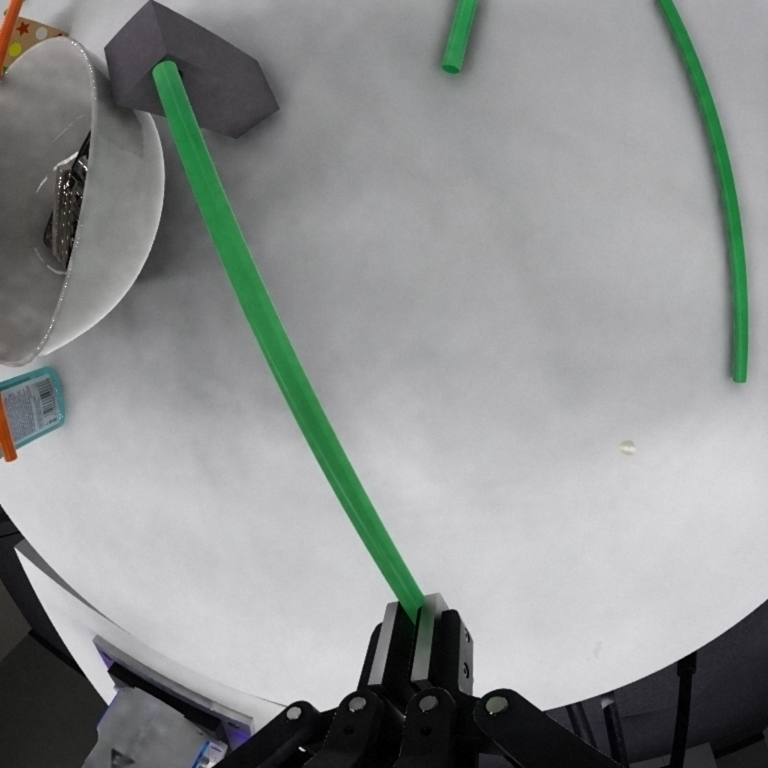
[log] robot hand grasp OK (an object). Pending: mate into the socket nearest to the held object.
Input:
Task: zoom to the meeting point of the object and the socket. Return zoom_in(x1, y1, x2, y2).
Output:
zoom_in(110, 20, 230, 140)
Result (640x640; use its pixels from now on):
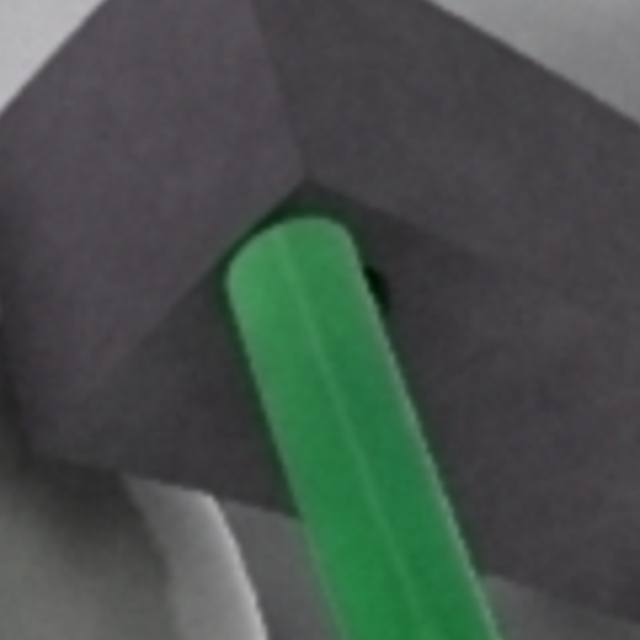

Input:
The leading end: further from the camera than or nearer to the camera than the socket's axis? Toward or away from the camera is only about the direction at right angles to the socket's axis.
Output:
Nearer

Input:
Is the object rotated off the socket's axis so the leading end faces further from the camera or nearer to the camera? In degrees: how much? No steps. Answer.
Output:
2° further

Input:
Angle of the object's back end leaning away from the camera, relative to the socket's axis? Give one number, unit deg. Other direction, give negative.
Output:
-2
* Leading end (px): [289, 264]
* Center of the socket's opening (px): [317, 317]
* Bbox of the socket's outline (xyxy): [243, 263, 391, 369]
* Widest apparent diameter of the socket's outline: 157 px
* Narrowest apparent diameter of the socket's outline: 91 px
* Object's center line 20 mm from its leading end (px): [361, 473]
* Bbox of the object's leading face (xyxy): [226, 217, 351, 310]
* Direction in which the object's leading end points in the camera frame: [-0.42, -0.89, -0.17]
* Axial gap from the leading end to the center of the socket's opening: 2.1 mm
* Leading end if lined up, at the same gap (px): [324, 337]
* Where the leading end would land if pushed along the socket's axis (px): [283, 244]
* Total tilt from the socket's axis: 2°
